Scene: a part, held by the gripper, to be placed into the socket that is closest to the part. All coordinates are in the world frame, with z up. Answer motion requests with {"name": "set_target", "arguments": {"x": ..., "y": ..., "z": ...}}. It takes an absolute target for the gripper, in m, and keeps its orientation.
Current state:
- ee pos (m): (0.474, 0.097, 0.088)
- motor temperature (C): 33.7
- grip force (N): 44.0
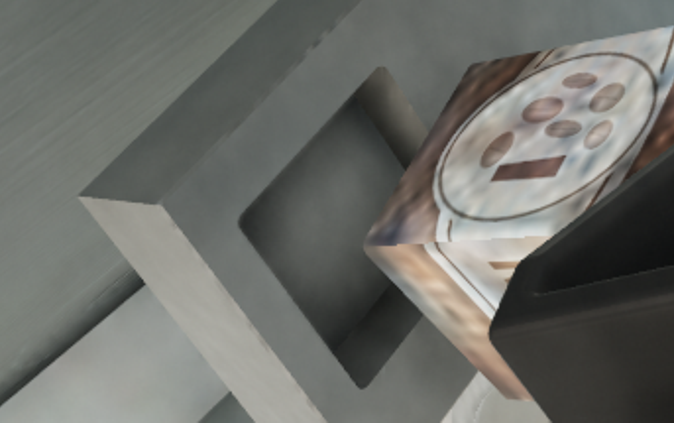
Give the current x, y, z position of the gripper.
(0.474, 0.097, 0.088)
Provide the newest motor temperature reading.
33.7 C
